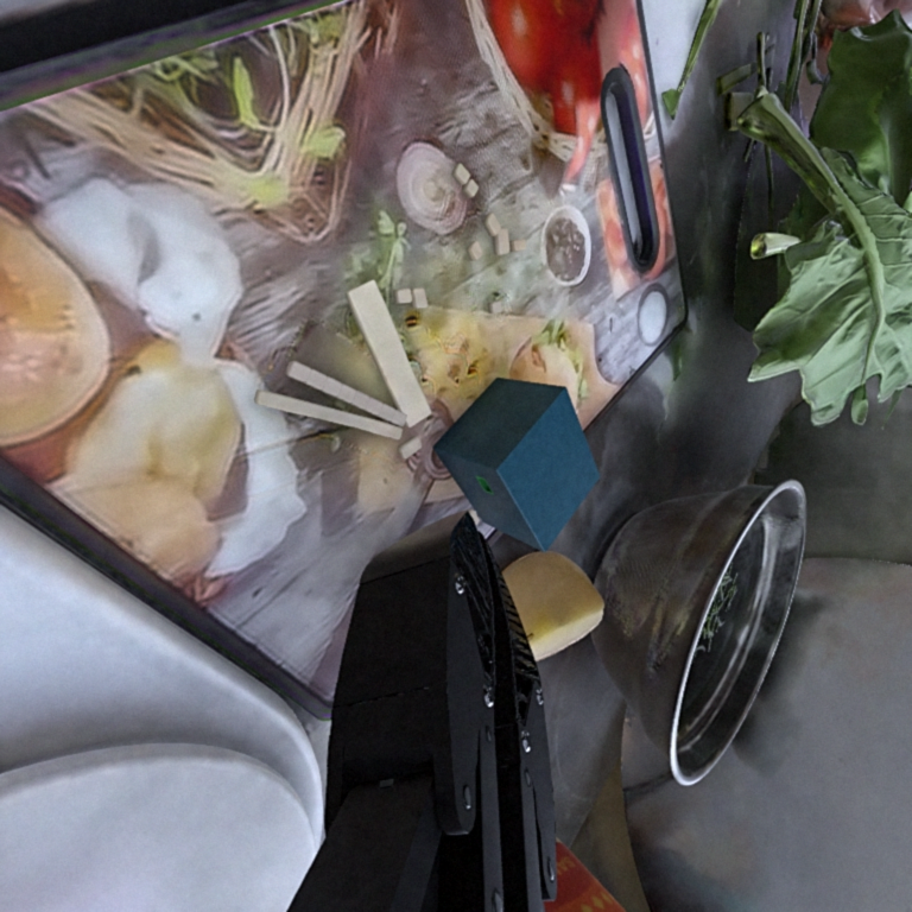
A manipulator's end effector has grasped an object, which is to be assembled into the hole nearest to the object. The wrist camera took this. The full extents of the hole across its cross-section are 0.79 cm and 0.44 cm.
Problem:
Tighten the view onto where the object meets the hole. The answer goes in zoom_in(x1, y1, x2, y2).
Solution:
zoom_in(410, 450, 530, 570)
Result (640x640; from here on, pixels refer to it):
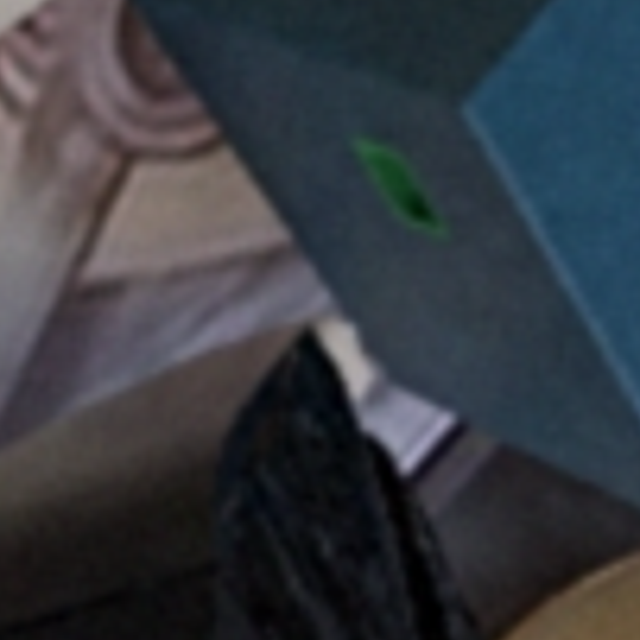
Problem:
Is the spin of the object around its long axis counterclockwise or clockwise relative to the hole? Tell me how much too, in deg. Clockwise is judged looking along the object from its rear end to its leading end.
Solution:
Hard to tell from this view: probably between 6.0° clockwise and 24.0° counterclockwise. A closer look or another angle would help.
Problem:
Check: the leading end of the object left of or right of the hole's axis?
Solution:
right
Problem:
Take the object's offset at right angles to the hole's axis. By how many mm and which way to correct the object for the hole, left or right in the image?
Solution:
3.9 mm left
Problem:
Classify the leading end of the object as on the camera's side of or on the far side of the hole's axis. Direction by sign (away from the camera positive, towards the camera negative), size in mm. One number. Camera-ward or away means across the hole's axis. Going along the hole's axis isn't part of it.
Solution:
2.0
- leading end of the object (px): (344, 341)
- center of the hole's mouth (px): (400, 188)
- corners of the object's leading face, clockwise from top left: (309, 304), (346, 316), (378, 377), (342, 364)
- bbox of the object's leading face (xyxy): [309, 304, 378, 377]
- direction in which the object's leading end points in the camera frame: [0.61, -0.65, 0.45]
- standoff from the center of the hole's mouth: 10.9 mm
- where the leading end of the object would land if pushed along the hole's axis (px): (436, 229)
